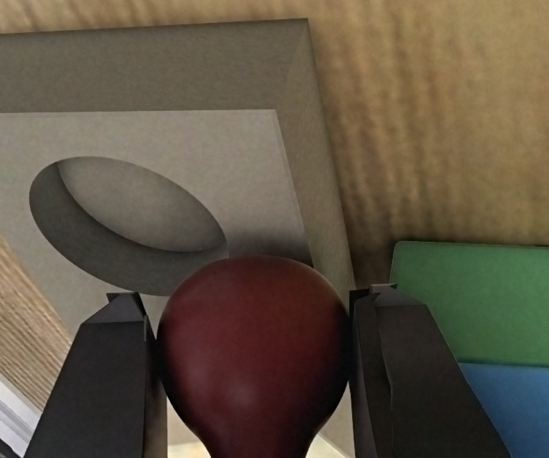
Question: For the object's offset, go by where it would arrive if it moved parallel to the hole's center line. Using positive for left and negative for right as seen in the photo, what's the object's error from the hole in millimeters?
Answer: -25 mm
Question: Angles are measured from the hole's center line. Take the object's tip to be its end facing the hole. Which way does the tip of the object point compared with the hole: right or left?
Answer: Left
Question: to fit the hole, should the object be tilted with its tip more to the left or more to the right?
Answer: right
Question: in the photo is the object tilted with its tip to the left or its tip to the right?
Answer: left
